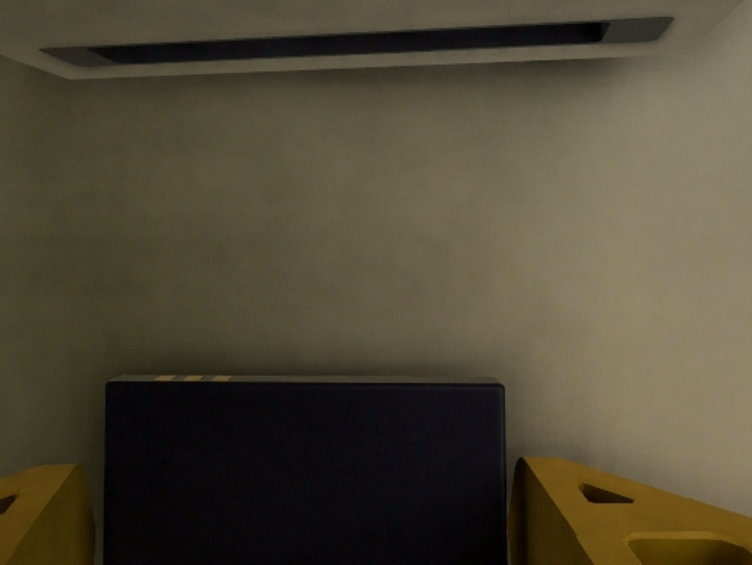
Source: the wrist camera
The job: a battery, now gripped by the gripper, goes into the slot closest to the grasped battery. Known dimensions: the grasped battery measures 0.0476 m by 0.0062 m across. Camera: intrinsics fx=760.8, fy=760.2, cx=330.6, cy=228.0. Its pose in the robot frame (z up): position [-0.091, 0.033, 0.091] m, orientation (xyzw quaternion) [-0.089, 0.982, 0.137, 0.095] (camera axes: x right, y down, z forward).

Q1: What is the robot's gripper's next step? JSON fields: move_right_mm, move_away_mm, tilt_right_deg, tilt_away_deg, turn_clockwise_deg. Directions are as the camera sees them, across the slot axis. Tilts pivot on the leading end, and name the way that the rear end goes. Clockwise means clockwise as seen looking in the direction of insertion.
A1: {"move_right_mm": 3.2, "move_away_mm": -21.0, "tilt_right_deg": -1, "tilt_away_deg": 2, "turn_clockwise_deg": -9}

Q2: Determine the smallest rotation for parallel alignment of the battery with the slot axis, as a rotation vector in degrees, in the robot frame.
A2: [-2, 0, -1]

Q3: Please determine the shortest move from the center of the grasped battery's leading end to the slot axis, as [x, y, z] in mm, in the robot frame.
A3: [-6.8, -6.6, 19.0]

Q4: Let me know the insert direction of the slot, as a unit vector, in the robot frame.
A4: [0.20, -0.95, -0.26]

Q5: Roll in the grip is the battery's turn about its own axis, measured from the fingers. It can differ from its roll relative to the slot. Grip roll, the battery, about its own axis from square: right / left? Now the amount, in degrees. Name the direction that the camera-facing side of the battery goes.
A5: Left, 5.1 degrees

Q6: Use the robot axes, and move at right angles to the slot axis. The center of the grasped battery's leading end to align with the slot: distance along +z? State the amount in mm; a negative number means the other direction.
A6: 19.0

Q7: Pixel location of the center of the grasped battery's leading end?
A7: [303, 378]

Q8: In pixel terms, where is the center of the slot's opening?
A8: [335, 45]

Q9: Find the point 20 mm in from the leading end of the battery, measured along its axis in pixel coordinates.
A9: [304, 545]

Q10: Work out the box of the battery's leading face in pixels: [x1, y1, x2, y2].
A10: [102, 373, 506, 383]

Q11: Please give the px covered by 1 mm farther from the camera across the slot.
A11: 2.6

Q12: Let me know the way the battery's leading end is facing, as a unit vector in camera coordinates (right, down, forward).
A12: [0.00, -1.00, 0.05]

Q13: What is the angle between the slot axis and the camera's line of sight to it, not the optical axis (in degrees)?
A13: 76.1 degrees

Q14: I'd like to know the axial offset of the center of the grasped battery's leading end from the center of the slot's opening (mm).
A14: 35.4 mm

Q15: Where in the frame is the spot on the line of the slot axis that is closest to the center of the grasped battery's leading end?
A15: [333, 420]

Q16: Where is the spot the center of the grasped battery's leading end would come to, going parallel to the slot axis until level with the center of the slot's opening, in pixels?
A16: [305, 87]
